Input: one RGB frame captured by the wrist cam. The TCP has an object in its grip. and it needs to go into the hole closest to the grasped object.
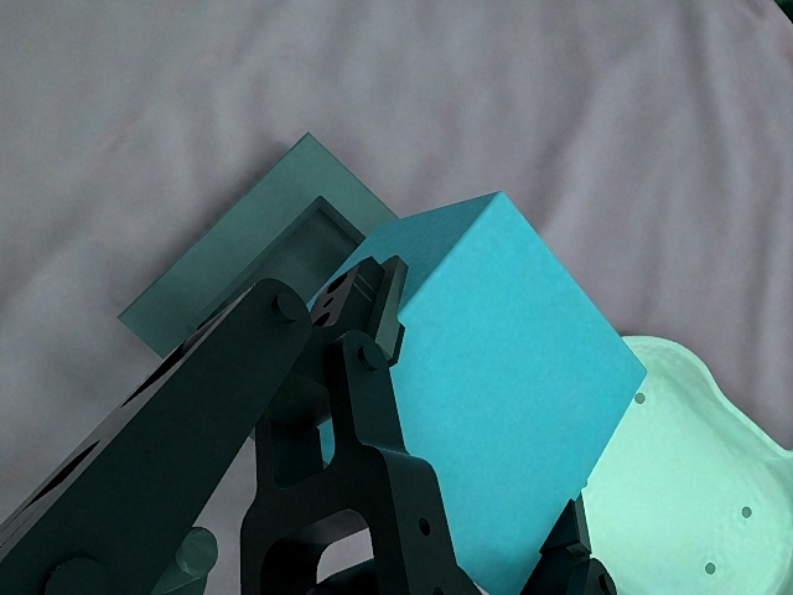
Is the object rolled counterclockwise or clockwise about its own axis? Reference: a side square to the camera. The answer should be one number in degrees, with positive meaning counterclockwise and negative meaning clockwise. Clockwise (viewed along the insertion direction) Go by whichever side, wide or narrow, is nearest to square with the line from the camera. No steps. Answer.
-25.7
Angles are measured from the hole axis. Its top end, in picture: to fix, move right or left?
left
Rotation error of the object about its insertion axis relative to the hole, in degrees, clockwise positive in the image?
-1.5
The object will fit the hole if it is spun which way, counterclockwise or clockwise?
clockwise
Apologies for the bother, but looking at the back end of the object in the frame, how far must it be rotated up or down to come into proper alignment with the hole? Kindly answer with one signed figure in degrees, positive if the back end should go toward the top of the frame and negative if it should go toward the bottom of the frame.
+4.4°
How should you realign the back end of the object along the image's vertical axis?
Tilt it up
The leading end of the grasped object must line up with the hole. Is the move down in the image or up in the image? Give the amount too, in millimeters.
16.5 mm up
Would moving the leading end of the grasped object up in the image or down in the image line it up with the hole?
up
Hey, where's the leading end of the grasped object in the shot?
(382, 367)
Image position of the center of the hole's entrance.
(322, 322)
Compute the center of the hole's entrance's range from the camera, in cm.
21.5 cm
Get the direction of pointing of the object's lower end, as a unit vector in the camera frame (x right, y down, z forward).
[-0.45, 0.00, 0.89]
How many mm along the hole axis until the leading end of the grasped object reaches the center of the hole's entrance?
Unclear when looking along the axis: probably 19 to 41 mm. A side view would help.
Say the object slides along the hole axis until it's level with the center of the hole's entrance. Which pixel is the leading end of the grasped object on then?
(373, 364)
